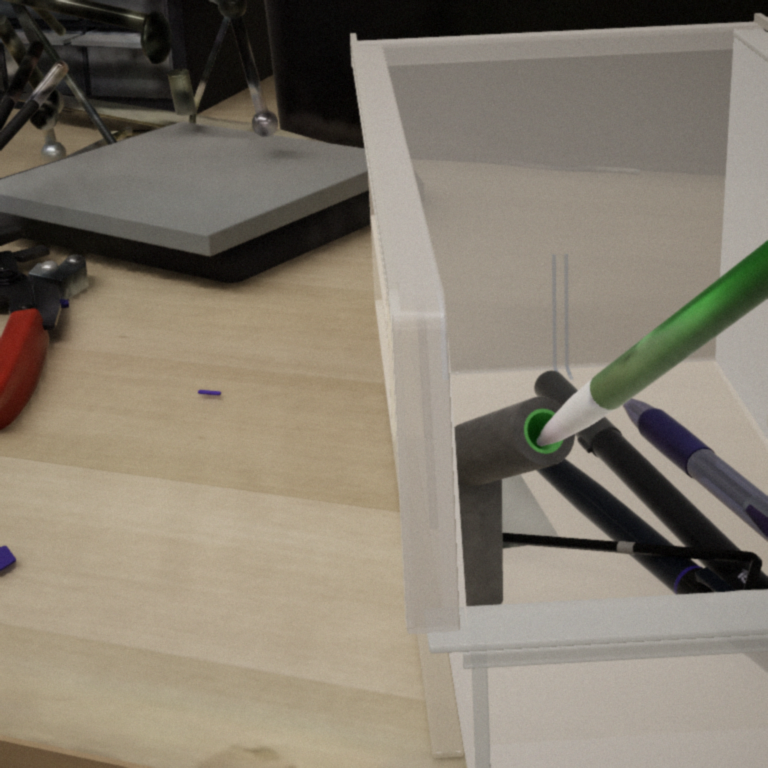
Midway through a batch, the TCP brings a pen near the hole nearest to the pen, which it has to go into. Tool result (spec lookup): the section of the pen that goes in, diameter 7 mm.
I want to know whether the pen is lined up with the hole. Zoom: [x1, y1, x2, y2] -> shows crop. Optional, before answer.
[500, 370, 630, 500]
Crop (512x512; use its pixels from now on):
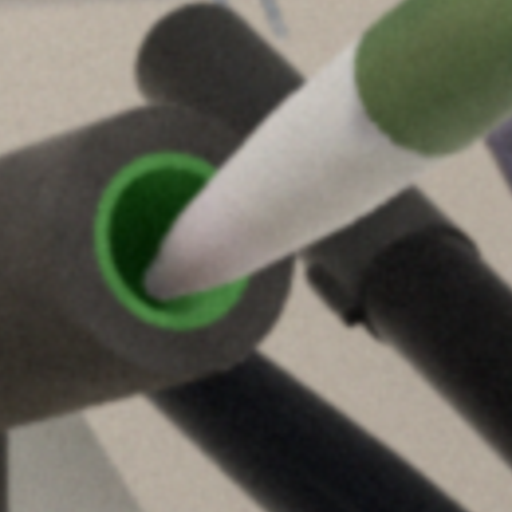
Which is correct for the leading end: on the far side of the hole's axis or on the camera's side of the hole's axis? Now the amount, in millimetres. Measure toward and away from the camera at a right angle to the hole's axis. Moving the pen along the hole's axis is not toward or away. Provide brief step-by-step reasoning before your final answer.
Leading end at (151, 289), hole at (174, 240)
Gap along the axis ≈ 2.3 mm
Pushed straight in, it lands at (133, 295)
Its miss has a component of 55.8 px towards the camera
Scale that way ≈ 14.71 px/mm
Offset = 55.8 / 14.71 = 3.8 mm
So: Camera's side, 3.8 mm
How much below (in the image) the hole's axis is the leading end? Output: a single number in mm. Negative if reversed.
2.4
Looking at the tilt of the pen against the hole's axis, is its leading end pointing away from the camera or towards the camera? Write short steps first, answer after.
Leading end at (151, 289)
30 mm back along its center line: (404, 98)
If it were straight, that would be at (404, 214)
The difference has a component of 41.5 px away from the camera
At about 15.66 px/mm, that's 41.5 / 15.66 = 2.7 mm
Its back end leans asin(2.7 / 30) = 5° that way, so its leading end points towards the camera
So: Towards
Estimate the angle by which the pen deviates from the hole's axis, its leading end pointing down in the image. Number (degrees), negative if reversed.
12
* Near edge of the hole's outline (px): (111, 259)
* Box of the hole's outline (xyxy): [108, 167, 240, 314]
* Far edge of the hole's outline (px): (237, 221)
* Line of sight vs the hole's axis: 29°
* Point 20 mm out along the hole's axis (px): (338, 189)
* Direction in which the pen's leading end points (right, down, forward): [-0.38, 0.38, 0.84]
